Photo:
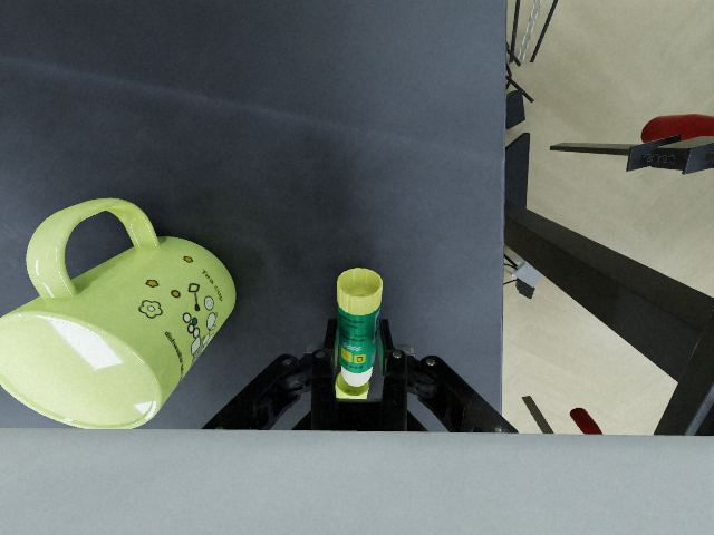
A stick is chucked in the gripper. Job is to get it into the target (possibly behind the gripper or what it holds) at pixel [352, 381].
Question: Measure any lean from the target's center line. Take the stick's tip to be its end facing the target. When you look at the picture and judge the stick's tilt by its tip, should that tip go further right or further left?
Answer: The tip should go further left.
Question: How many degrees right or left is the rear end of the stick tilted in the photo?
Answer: 5.1° left.
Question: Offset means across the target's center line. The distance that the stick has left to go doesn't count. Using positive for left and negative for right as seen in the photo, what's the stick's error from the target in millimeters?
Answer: -1.8 mm
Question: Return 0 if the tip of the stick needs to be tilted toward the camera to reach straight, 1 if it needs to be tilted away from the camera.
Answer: 0
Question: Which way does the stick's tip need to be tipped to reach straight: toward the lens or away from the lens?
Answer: Toward the lens, by 12.6°.
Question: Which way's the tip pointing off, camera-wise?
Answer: Away from the camera.
